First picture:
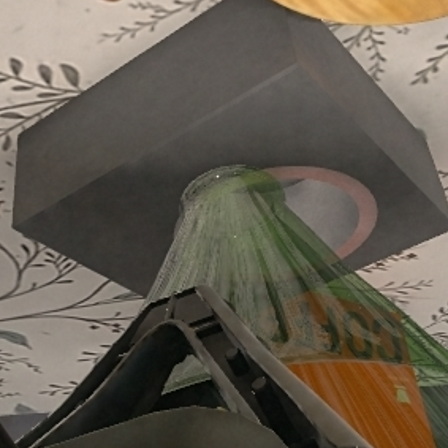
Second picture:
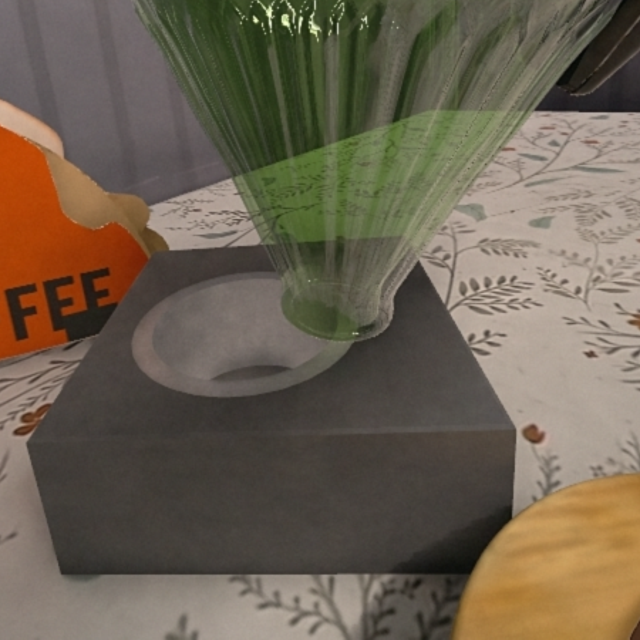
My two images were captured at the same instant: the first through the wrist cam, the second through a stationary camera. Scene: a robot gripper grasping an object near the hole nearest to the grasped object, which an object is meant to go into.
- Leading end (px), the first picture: [231, 202]
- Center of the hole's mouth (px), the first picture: [275, 229]
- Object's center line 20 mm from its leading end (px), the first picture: [241, 257]
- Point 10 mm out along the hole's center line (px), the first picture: [280, 257]
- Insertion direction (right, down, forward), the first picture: [-0.08, -0.79, 0.61]
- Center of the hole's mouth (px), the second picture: [245, 321]
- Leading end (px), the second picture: [335, 308]
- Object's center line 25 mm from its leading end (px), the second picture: [341, 224]
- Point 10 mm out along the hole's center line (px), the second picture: [241, 288]
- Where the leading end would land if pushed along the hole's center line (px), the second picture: [336, 318]
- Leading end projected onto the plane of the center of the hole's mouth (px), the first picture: [230, 192]

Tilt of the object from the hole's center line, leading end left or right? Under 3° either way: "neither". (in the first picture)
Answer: neither

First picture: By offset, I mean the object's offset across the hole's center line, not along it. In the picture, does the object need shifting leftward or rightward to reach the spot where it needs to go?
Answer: It needs shifting rightward.

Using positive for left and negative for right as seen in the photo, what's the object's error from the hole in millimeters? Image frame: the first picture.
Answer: +11.2 mm

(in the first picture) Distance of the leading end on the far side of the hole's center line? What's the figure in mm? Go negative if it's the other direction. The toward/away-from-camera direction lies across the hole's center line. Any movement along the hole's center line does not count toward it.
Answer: -22.6

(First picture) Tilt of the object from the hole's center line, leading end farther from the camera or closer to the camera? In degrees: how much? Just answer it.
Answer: 7.6° farther
